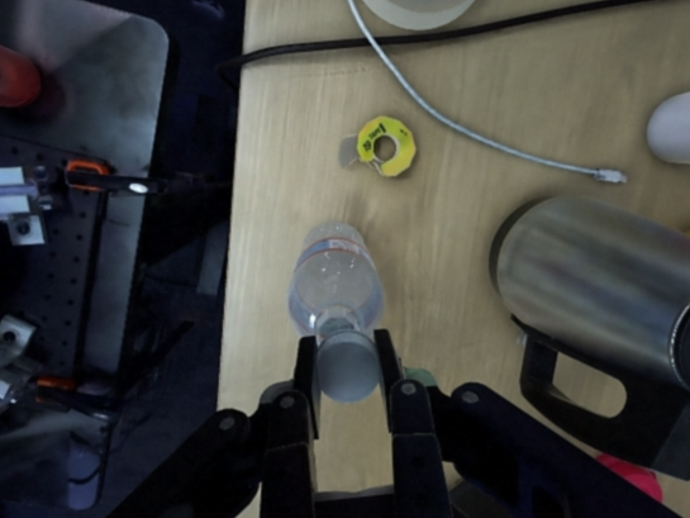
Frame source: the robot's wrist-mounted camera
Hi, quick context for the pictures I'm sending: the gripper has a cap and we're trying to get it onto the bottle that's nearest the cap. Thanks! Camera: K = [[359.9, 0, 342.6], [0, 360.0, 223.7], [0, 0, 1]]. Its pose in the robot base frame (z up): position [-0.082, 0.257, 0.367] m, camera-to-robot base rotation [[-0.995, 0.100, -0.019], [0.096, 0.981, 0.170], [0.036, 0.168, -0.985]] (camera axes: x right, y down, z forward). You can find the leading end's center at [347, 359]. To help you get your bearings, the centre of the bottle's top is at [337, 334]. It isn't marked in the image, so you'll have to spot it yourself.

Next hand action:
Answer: Tilt the cap's tail end 5.7° to the far side, pivoting on its leading end. Move the cap 4 mm left. Then push it straight on.
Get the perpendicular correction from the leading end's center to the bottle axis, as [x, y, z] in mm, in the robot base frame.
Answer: [4.2, 0.5, 0.0]
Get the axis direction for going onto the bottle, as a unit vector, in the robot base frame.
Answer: [0.00, 0.00, -1.00]
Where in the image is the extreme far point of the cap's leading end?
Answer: [349, 390]
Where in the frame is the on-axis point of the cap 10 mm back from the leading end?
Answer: [347, 370]
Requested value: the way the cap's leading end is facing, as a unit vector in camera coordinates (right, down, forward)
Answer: [-0.01, -0.07, 1.00]
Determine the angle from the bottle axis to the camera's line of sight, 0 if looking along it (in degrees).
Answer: 26.7
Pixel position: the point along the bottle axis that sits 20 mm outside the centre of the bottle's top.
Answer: [338, 354]
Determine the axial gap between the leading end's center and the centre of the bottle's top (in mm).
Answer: 26
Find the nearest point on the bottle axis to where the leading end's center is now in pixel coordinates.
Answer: [338, 361]
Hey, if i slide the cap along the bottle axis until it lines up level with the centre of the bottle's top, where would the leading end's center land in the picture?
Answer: [345, 333]
